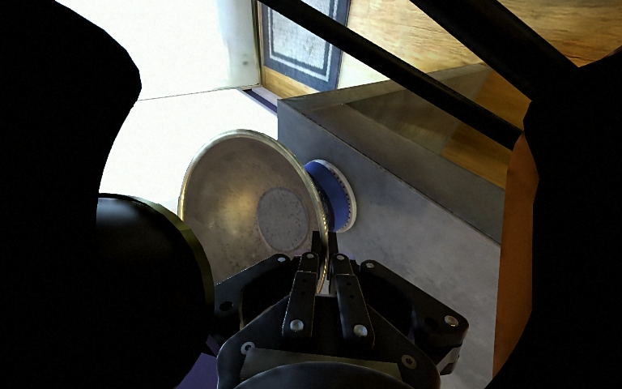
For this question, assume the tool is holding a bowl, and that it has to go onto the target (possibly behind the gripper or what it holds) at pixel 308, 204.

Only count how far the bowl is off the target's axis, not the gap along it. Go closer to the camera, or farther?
Closer.
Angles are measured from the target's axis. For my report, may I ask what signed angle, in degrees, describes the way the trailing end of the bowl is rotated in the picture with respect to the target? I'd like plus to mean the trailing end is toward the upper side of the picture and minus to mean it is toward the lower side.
+7°
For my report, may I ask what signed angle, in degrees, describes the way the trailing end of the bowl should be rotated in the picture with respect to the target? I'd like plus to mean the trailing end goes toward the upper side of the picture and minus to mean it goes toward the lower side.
-7°
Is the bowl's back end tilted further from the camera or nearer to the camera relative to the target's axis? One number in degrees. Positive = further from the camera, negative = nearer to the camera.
-31
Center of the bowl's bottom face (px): (280, 218)
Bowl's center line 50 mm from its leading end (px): (253, 226)
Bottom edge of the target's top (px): (325, 237)
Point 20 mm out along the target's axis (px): (296, 210)
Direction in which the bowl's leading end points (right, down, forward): [0.49, -0.08, 0.87]
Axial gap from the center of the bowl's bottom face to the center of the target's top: 34.9 mm
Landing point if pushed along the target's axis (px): (302, 207)
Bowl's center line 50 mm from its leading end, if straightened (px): (245, 236)
